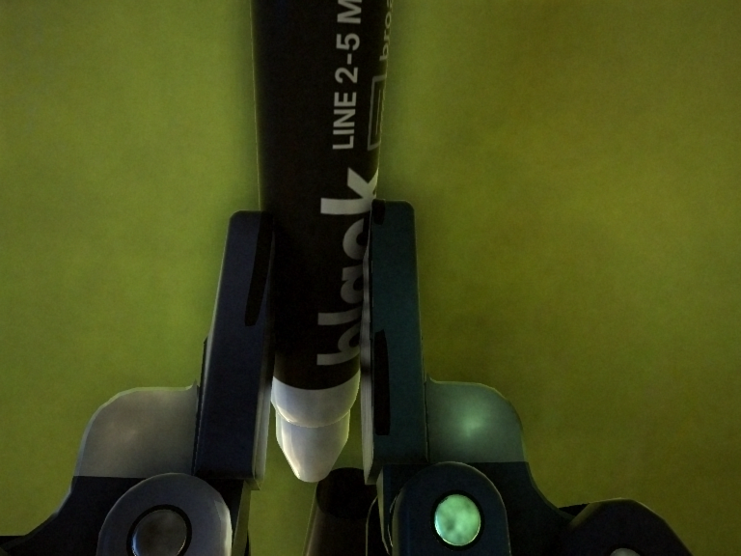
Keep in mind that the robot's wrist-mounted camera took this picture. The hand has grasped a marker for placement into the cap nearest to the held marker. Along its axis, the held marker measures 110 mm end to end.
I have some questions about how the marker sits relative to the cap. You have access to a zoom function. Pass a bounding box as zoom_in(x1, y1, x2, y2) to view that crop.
zoom_in(170, 196, 530, 556)
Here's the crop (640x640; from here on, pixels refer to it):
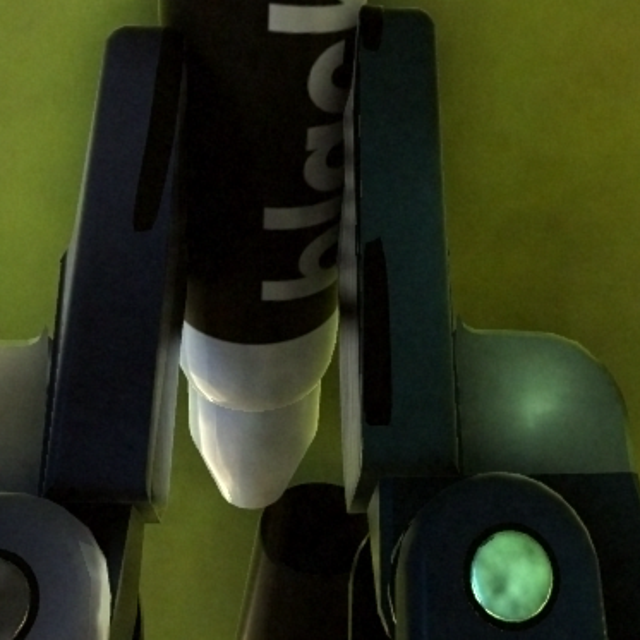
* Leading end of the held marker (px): (252, 480)
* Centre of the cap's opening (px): (322, 528)

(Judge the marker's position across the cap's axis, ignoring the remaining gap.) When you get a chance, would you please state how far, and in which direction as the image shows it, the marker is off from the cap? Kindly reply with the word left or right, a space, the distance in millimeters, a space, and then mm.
left 8.8 mm
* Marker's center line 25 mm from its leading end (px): (256, 314)
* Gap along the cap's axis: 5.1 mm
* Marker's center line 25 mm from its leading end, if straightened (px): (269, 296)

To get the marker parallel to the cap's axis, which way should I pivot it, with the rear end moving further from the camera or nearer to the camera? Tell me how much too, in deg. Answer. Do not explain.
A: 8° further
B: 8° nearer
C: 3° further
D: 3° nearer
A

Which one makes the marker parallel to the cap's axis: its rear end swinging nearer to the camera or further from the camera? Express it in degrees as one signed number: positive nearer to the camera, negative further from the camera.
-8
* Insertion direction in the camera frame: [-0.11, 0.93, 0.35]
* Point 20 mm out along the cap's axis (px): (339, 388)
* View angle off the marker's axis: 41°
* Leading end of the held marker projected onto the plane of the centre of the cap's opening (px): (249, 514)

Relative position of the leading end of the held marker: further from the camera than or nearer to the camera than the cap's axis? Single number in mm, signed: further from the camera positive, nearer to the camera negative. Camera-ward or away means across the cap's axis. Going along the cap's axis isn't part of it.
1.1

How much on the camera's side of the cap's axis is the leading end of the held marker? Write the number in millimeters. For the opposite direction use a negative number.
-1.1
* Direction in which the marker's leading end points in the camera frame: [-0.07, 0.87, 0.48]
